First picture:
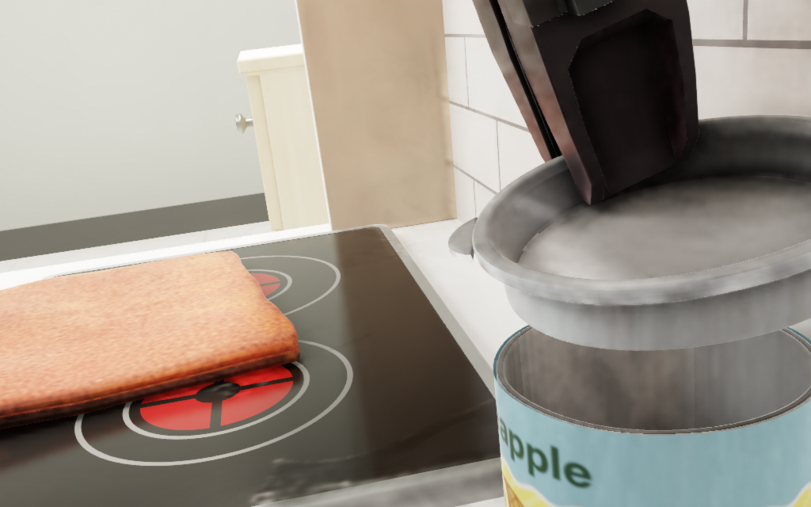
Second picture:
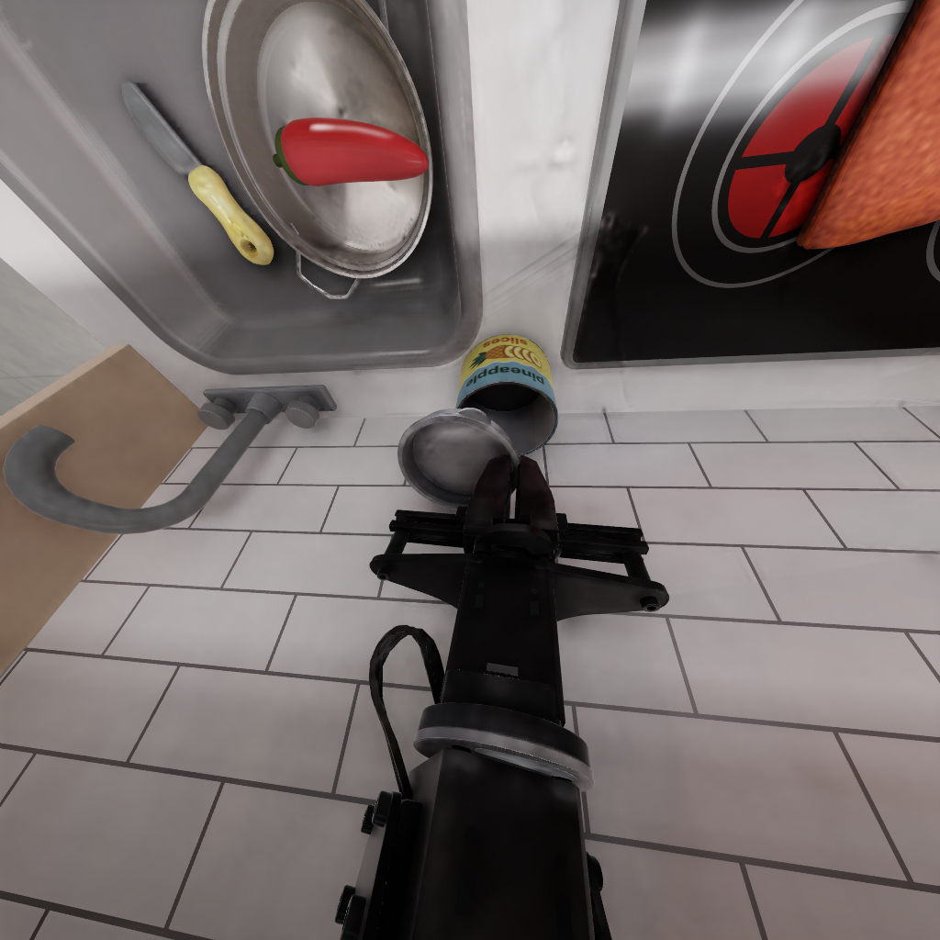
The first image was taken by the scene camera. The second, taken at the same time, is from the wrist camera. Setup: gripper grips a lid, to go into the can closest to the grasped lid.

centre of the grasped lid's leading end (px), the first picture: (681, 254)
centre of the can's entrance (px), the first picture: (651, 357)
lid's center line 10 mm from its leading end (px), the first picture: (672, 199)
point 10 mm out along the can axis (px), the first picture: (649, 311)
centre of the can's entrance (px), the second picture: (504, 425)
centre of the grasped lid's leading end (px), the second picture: (461, 455)
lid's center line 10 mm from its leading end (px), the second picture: (457, 467)
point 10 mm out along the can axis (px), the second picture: (504, 436)
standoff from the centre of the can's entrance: 29.4 mm
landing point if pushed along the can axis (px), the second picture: (466, 419)
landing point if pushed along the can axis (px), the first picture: (684, 413)
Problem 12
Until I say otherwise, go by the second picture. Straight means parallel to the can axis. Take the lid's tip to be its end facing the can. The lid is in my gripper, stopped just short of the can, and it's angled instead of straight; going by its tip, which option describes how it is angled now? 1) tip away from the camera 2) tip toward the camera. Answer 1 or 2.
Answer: 1
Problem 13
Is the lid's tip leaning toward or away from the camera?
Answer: It's leaning away from the camera.
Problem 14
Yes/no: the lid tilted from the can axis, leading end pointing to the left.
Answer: no
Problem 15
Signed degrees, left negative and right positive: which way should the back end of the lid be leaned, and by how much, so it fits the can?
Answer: +6°
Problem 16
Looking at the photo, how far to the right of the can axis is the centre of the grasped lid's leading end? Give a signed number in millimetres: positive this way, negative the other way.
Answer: -23.8
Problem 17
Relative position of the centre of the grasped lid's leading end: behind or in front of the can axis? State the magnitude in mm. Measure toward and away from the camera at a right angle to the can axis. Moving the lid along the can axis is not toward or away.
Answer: in front, 3.0 mm
